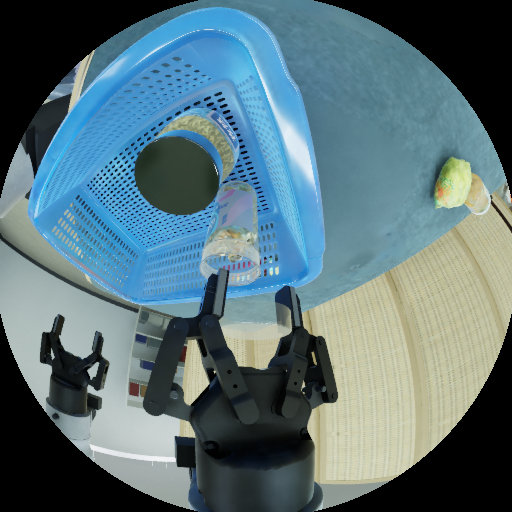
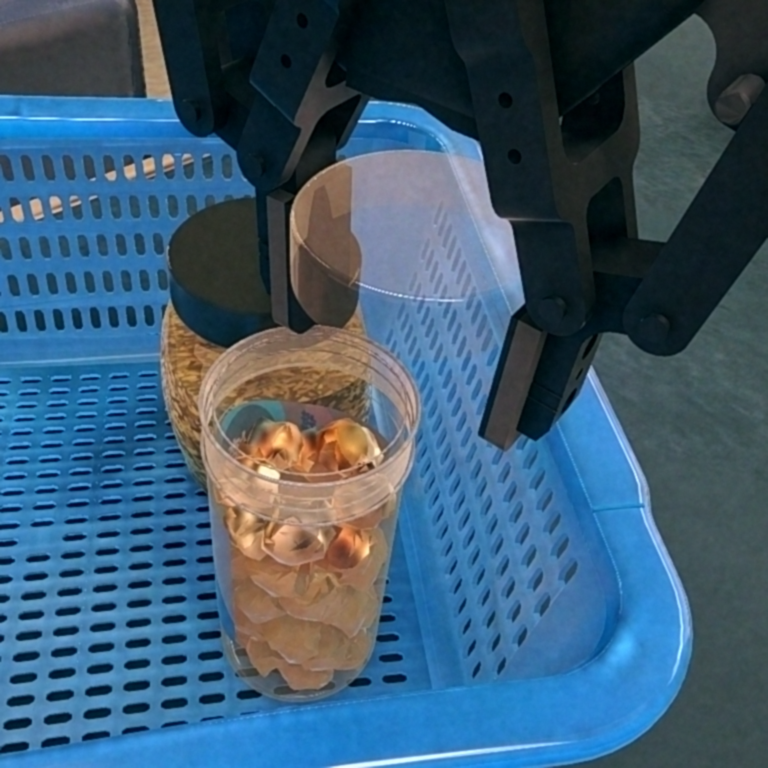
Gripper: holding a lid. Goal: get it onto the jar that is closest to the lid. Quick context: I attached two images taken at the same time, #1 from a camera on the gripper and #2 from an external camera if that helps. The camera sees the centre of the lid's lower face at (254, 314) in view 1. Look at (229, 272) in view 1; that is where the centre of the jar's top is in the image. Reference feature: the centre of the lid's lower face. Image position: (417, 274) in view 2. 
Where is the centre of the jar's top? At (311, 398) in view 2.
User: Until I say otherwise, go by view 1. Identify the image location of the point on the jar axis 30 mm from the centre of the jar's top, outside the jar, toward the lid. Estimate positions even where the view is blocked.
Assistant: (227, 303)
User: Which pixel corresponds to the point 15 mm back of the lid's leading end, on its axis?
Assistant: (253, 333)
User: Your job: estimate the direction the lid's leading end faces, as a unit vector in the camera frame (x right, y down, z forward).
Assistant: [0.02, -0.79, 0.61]
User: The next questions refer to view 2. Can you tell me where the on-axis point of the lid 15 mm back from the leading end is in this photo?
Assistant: (423, 216)
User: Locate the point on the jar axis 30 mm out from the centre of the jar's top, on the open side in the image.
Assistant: (315, 306)
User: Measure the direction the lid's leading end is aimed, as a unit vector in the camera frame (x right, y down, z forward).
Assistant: [-0.06, 0.71, 0.70]
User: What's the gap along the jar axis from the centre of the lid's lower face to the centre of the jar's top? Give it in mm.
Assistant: 40.4 mm
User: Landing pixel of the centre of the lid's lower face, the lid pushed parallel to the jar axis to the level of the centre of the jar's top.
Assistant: (397, 401)
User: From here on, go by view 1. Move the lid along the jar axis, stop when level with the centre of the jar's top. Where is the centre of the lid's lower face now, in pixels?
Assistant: (253, 269)
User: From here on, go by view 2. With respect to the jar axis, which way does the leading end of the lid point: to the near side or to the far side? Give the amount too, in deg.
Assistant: Near side, 0.8°
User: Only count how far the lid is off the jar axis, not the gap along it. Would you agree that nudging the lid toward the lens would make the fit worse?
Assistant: No
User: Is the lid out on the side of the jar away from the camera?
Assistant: Yes
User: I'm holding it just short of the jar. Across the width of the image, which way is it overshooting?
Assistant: To the right.
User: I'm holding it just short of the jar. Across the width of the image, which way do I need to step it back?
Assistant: To the left.
